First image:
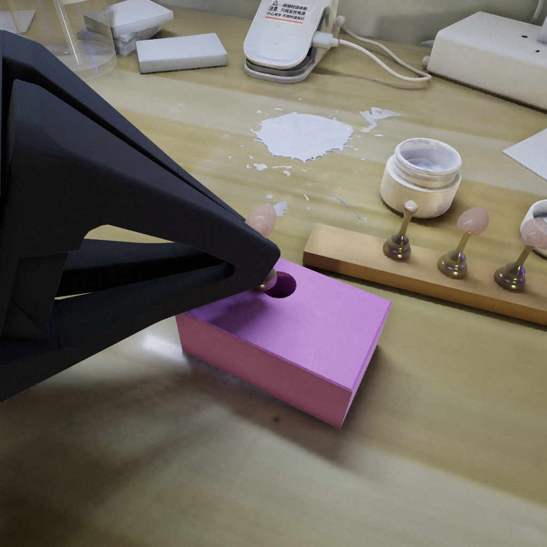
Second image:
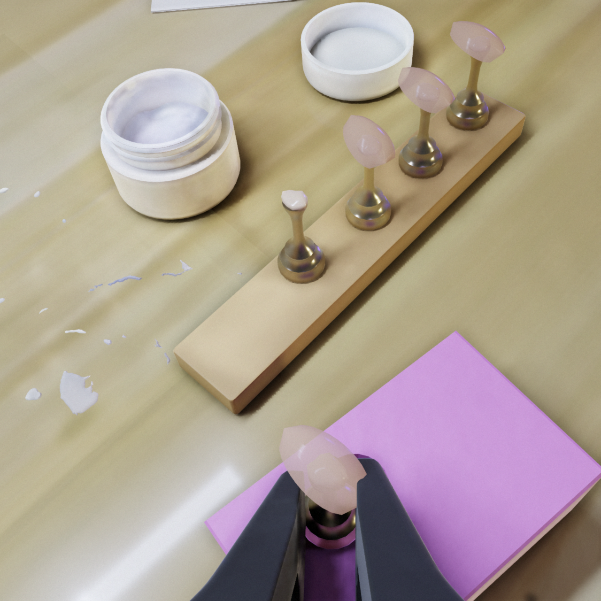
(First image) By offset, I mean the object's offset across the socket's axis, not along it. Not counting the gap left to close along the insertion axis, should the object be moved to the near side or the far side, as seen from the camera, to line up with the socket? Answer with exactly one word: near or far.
near
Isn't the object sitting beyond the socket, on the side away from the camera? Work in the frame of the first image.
Yes
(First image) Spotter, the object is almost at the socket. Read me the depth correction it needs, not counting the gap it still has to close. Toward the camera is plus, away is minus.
+1.7 mm
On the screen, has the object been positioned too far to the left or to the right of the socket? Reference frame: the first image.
It has been positioned too far to the left.
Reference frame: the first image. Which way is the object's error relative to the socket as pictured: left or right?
Left
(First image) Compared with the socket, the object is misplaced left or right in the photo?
Left
